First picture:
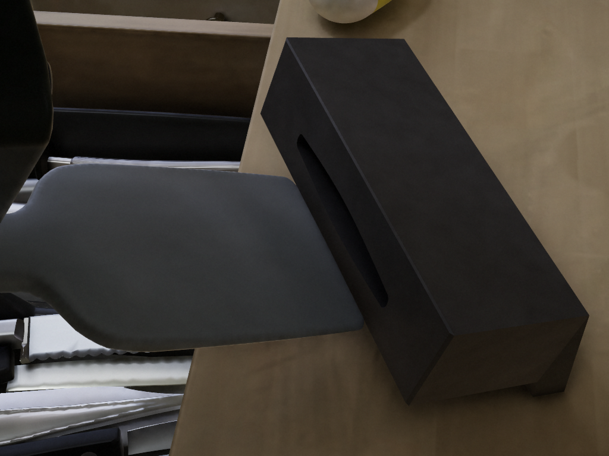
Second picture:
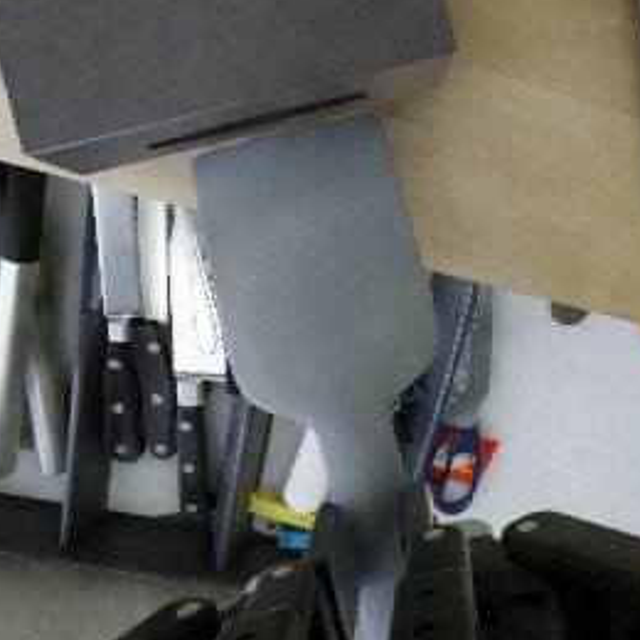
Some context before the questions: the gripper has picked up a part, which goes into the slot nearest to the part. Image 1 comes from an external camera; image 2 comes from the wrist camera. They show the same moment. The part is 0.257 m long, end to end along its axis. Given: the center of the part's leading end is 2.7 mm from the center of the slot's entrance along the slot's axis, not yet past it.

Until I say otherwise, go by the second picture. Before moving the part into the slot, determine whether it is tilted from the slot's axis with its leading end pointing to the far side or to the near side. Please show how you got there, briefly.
If it were straight, the part would be seen about 75° from end-on
It's seen about 69° from end-on
Its rear end leans 75 - 69 = 6° to the near side, so its leading end points to the far side
Final answer: Far side

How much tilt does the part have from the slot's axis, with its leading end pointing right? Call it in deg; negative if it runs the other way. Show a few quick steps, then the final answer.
Leading end at [283, 133]
50 mm back along its center line: [326, 306]
If it were straight, that would be at [327, 307]
The difference has a component of 1.1 px left
At about 3.64 px/mm, that's 1.1 / 3.64 = 0.3 mm
Its rear end leans asin(0.3 / 50) = 0° that way
Final answer: 0

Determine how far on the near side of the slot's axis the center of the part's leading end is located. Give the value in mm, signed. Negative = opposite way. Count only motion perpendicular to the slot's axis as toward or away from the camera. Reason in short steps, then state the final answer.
The second picture: leading end at [283, 133], slot at [259, 120]
The first picture: leading end at [328, 248], slot at [339, 215]
Let g be the gap along the axis, d the offset away from the second picture's camera, and s the offset to the right in the second picture
s ≈ 5.4 mm
In the second picture it looks 4.5 mm out along the axis: 0.96 g + 0.28 d = 4.5
In the first picture it looks 8.5 mm across the axis (down is positive): 0.58 d + 0.81 s = 8.5
Solving: g = 2.6 mm, d = 7.1 mm
Final answer: -7.1
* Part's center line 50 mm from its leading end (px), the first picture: [152, 252]
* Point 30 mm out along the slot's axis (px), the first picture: [234, 223]
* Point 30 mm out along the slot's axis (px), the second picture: [287, 230]
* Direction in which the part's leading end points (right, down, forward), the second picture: [-0.25, -0.97, 0.07]
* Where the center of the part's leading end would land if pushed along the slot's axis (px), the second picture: [280, 123]
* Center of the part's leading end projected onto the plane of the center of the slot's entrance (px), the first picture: [337, 247]
